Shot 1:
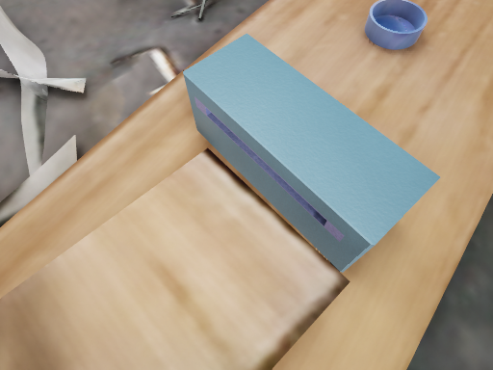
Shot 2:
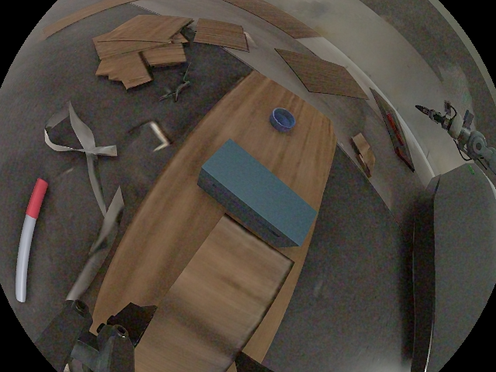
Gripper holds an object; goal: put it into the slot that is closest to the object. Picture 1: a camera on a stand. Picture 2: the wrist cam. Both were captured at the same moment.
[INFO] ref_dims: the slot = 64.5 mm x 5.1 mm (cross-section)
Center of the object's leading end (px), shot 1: (270, 208)
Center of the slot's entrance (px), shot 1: (259, 161)
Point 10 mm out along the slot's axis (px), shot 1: (239, 177)
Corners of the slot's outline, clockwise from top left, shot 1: (205, 107), (327, 220), (323, 226), (206, 115)
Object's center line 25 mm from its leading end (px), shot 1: (208, 261)
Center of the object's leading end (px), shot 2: (261, 239)
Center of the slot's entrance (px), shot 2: (246, 211)
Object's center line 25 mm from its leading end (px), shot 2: (242, 269)
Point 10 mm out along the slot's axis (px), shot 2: (239, 222)
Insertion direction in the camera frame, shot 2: [0.53, -0.70, 0.47]
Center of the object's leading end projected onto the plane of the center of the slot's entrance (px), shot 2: (270, 225)
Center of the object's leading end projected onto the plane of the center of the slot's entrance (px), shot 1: (298, 184)
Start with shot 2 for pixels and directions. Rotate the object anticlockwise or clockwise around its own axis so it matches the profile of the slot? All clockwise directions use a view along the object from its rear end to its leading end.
Clockwise
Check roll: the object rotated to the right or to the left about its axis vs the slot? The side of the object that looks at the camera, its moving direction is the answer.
Left
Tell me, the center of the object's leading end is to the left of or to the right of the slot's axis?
Right
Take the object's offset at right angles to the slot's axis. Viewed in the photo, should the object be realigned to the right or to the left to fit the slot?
Left
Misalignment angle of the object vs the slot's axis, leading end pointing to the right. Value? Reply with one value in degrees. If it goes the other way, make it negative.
-1
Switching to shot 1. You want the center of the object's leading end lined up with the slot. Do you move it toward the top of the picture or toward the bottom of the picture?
Up
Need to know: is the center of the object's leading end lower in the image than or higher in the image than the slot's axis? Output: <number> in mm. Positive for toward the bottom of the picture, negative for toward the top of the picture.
14
